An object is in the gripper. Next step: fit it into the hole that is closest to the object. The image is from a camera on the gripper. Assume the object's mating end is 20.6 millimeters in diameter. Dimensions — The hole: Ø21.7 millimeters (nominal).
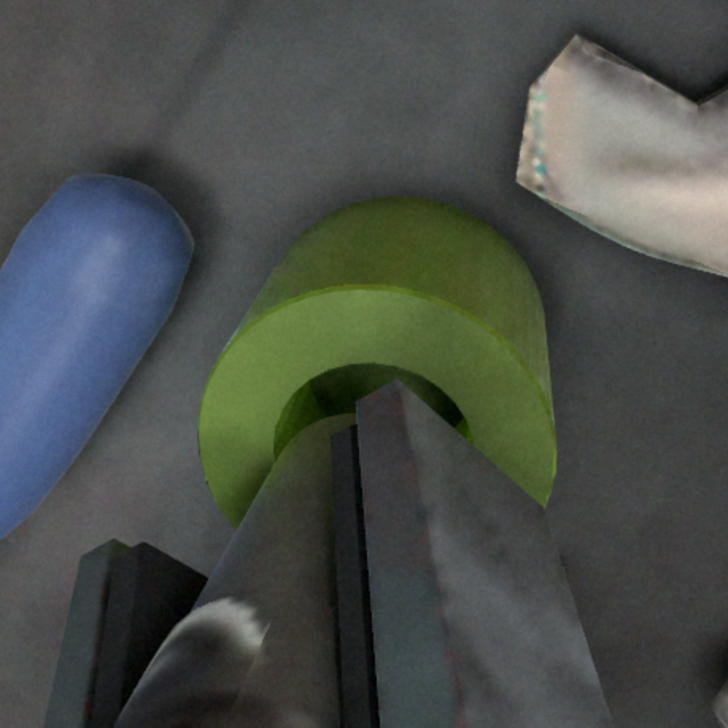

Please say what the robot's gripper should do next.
Tilt the object's tail end 4.5° right, pivoting on its leading end. Move the object 3 mm towards the camera. Then slide it straight in.
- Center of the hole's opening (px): (373, 455)
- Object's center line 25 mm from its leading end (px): (302, 671)
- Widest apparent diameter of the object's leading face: 197 px
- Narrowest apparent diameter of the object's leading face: 166 px
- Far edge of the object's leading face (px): (347, 581)
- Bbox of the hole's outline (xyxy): [273, 363, 475, 541]
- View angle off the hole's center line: 32.2°
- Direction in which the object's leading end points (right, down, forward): [0.18, -0.32, 0.93]
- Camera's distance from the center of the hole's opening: 10.6 cm
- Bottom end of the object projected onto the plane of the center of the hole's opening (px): (371, 480)
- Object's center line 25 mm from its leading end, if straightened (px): (325, 680)
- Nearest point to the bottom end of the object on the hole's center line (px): (368, 475)
